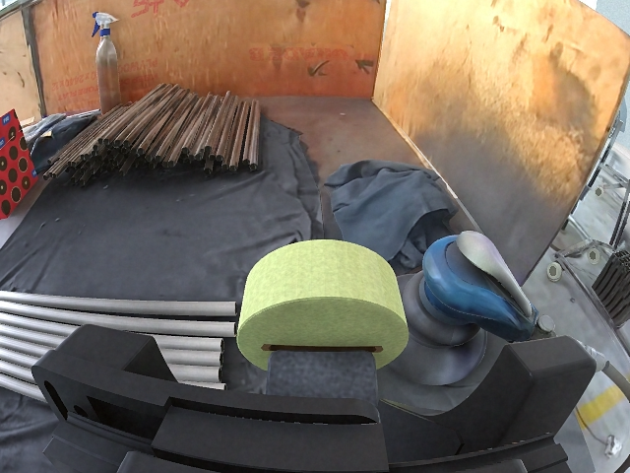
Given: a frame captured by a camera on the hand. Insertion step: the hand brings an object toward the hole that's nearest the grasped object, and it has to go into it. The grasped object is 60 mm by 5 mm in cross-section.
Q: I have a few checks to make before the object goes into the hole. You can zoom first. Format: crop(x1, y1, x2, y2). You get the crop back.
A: crop(220, 250, 440, 470)
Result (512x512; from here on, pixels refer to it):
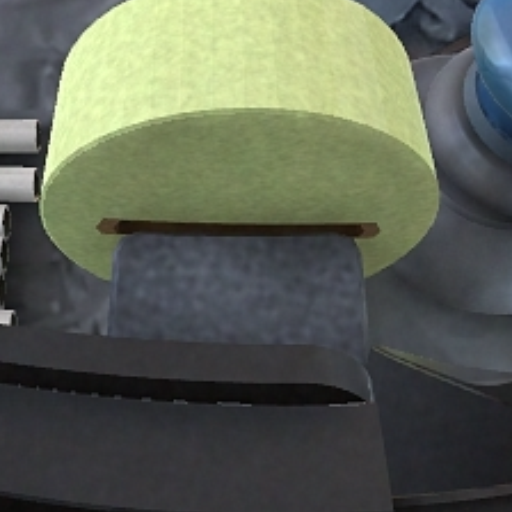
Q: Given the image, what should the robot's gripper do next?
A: Swing the object's tail end 6.8 degrees nearer to the camera, pivoting on its leading end. Twist it 2.5 degrees clockwise, as seen from its tail end. Then guide it straight in.
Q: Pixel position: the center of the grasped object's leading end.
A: (237, 233)
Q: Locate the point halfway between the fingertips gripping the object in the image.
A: (235, 362)
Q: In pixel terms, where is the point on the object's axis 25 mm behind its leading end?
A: (238, 332)
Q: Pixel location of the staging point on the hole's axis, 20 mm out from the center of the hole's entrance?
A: (242, 306)
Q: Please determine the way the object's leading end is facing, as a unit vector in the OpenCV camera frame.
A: [0.00, -0.74, 0.67]
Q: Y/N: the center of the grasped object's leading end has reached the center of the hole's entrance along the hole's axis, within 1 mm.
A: Yes
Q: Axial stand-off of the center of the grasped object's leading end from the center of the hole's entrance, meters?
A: 0.0005 m
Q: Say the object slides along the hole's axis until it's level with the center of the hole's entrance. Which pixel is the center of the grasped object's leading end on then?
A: (237, 231)
